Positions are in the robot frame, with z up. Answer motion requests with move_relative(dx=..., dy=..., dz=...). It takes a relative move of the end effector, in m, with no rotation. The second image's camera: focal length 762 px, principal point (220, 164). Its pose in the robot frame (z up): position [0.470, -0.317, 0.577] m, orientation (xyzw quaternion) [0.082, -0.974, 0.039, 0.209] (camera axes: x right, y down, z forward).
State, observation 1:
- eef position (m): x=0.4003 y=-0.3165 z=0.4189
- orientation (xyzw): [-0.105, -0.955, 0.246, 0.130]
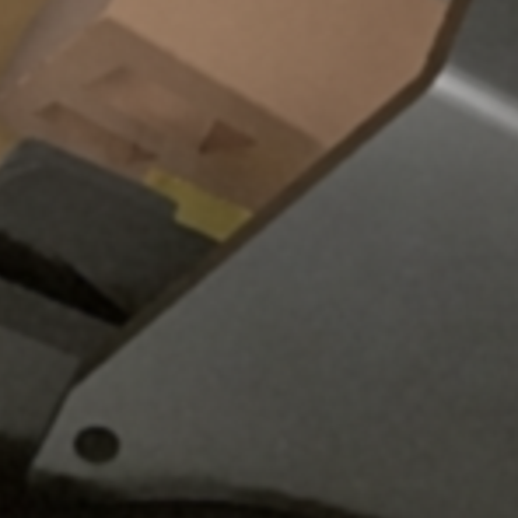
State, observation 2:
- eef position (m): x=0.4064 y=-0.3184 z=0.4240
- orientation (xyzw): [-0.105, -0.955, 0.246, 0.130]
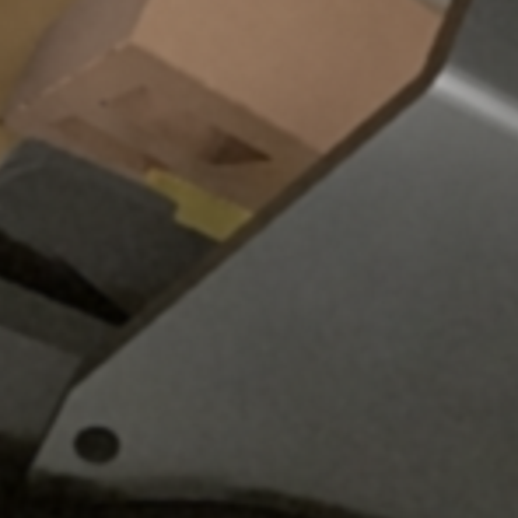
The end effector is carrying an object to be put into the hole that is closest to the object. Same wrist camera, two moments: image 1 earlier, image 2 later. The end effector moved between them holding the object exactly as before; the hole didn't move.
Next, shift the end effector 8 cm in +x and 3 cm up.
move_relative(dx=0.0800, dy=0.0000, dz=0.0300)
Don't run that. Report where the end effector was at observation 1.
x=0.4003 y=-0.3165 z=0.4189
